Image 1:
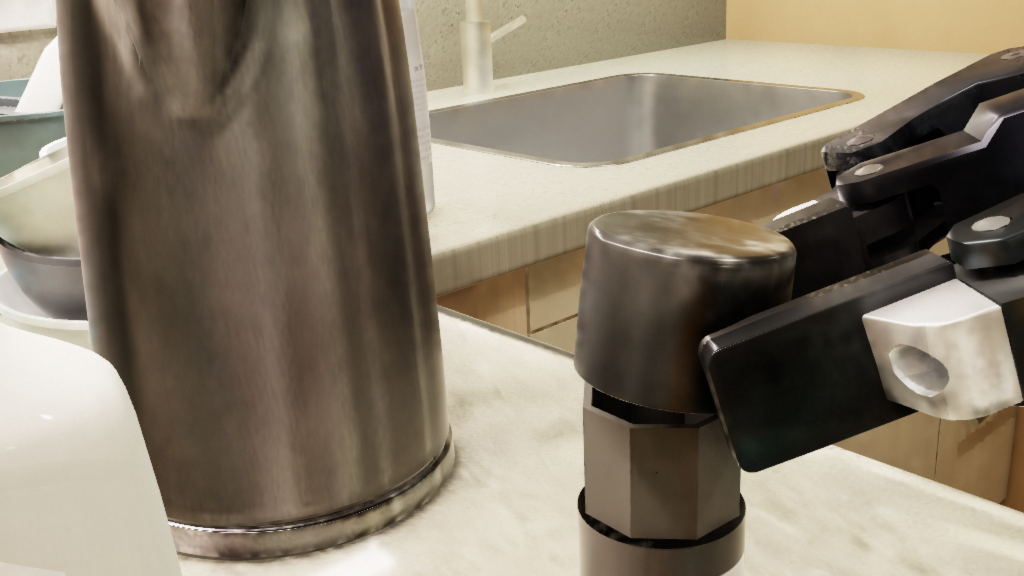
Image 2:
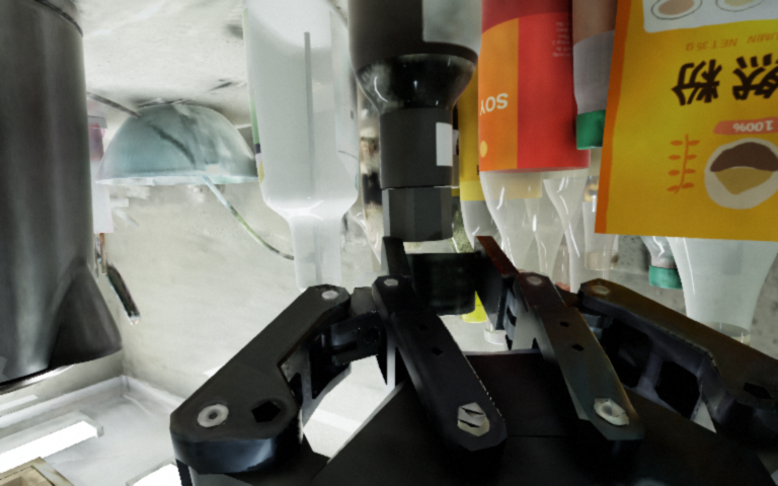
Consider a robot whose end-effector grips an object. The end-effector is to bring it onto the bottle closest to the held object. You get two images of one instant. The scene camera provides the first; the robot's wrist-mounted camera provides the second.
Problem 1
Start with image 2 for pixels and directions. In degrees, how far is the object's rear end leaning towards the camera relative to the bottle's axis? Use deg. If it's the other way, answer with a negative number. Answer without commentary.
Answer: +7
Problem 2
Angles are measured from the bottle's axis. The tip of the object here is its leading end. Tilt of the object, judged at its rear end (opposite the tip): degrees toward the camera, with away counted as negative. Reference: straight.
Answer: 7°
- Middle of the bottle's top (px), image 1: (660, 393)
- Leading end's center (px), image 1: (674, 375)
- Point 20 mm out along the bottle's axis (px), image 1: (661, 283)
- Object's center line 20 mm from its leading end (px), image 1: (690, 258)
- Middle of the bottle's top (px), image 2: (417, 238)
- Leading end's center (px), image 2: (434, 252)
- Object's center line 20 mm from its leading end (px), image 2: (435, 300)
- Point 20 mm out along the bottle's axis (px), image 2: (419, 285)
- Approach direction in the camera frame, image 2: [-0.04, -0.99, -0.11]
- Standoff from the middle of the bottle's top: 6 mm
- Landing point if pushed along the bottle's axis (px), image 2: (434, 237)
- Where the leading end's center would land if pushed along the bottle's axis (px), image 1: (674, 409)
